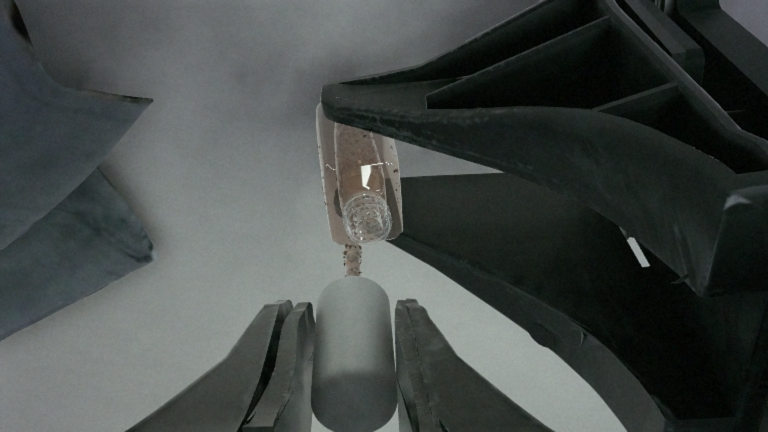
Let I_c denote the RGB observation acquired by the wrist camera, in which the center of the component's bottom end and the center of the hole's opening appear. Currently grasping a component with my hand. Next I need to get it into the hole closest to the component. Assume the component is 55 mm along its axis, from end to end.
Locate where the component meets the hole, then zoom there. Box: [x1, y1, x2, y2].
[290, 150, 480, 340]
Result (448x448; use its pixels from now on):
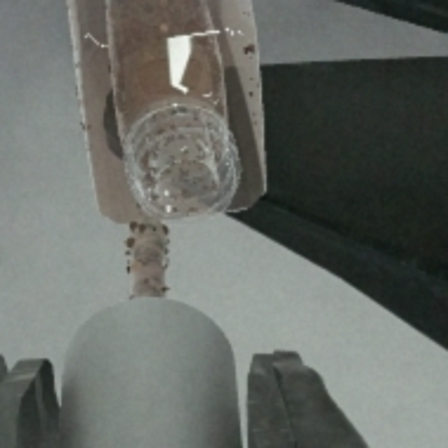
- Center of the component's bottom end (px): (147, 230)
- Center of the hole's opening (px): (186, 187)
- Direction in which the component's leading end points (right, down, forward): [-0.04, -0.45, 0.89]
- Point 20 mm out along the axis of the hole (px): (205, 307)
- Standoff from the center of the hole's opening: 10.7 mm
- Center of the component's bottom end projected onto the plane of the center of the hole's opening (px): (139, 169)
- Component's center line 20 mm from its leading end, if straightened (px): (163, 364)
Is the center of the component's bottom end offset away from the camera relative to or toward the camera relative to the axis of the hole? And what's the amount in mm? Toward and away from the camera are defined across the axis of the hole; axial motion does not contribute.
3.1 mm toward
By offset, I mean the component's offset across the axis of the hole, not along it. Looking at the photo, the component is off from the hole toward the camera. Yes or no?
Yes
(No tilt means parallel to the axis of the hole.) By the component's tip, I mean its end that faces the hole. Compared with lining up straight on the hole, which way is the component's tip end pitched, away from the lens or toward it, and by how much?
Away from the lens, 8°
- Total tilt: 8 deg
